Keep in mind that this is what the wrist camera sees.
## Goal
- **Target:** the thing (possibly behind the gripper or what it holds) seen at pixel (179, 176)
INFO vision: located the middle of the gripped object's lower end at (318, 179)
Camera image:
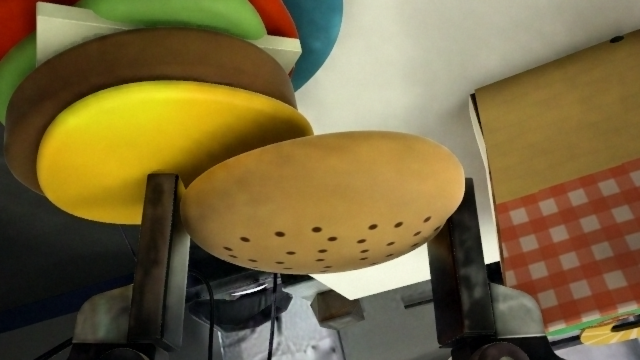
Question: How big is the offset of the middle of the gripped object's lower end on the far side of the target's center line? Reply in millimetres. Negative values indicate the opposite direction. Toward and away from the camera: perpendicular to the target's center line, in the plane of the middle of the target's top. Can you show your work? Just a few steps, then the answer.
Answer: Leading end at (318, 179), target at (179, 176)
Gap along the axis ≈ 5.8 mm
Pushed straight on, it lands at (313, 158)
Its miss has a component of 6.6 px further from the camera
Scale that way ≈ 1.65 px/mm
Offset = 6.6 / 1.65 = 4.0 mm
=> 4.0
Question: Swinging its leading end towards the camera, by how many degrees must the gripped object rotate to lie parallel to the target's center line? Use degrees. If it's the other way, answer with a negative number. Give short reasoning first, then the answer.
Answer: Leading end at (318, 179)
20 mm back along its center line: (328, 257)
If it were straight, that would be at (337, 256)
The difference has a component of 0.6 px further from the camera
At about 1.09 px/mm, that's 0.6 / 1.09 = 0.6 mm
Its rear end leans asin(0.6 / 20) = 2° that way, so its leading end points nearer to the camera
=> -2
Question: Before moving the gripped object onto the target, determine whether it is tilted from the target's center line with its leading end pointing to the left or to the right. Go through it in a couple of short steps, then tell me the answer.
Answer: Leading end at (318, 179)
20 mm back along its center line: (328, 257)
If it were straight, that would be at (337, 256)
The difference has a component of 8.5 px to the left
At about 4.18 px/mm, that's 8.5 / 4.18 = 2.0 mm
Its rear end leans asin(2.0 / 20) = 6° that way, so its leading end points to the right
=> right
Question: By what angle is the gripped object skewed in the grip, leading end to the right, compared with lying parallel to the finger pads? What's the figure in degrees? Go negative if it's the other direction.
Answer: -6
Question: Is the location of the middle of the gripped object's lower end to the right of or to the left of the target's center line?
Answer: right
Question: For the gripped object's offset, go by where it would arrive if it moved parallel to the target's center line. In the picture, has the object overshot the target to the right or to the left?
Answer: It has overshot to the right.
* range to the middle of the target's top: 13.5 cm
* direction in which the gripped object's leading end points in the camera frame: [-0.12, -0.93, 0.35]
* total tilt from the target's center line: 6°
